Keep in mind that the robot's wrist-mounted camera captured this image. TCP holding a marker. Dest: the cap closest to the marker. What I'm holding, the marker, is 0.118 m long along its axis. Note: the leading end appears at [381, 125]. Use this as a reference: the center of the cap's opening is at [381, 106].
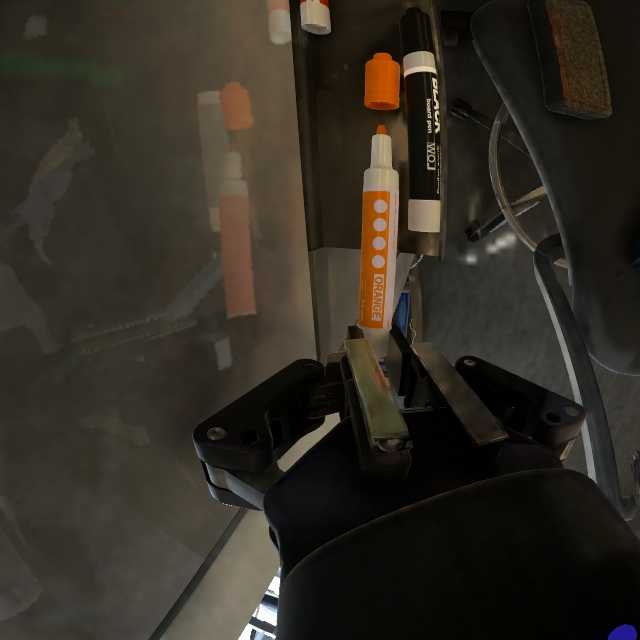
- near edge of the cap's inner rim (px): [381, 102]
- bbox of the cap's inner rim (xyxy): [368, 102, 395, 109]
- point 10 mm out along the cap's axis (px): [381, 123]
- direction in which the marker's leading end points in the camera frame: [0.03, -0.97, -0.24]
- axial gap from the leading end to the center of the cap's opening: 12.4 mm
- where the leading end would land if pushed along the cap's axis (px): [382, 102]
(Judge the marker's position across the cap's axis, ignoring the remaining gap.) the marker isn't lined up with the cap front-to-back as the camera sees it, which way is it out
forward, toward the camera
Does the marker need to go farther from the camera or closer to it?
Farther from the camera, by 7.0 mm.
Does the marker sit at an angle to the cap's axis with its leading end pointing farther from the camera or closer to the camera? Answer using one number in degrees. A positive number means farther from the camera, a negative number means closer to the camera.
10
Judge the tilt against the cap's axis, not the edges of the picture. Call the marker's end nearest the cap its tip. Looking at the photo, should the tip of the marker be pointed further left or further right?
It should be pointed further right.
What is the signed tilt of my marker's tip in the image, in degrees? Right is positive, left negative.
-2°
